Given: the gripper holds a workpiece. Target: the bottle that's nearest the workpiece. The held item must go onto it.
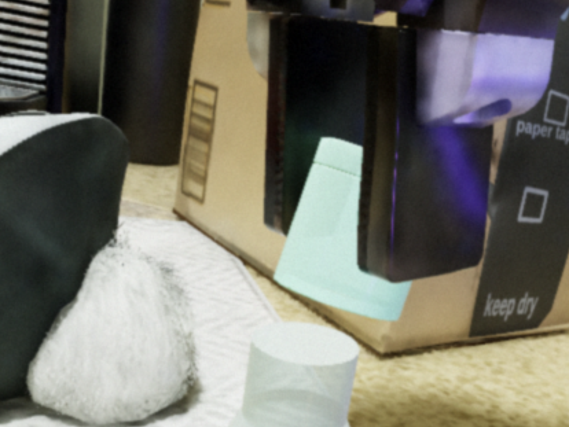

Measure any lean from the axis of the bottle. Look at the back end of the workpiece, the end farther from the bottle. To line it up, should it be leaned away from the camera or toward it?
Toward it
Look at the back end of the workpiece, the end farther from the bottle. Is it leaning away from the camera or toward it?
Away
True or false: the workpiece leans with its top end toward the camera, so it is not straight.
False
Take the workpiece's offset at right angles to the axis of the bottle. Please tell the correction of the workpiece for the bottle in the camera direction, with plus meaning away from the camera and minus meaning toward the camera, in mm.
-8 mm
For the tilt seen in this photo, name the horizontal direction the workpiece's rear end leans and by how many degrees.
Right, 10°
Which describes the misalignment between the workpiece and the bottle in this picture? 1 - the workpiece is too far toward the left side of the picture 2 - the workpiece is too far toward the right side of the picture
2
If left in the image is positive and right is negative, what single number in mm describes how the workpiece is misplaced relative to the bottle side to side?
-4 mm
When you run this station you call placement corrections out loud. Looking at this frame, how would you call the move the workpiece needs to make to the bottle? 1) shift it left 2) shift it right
1
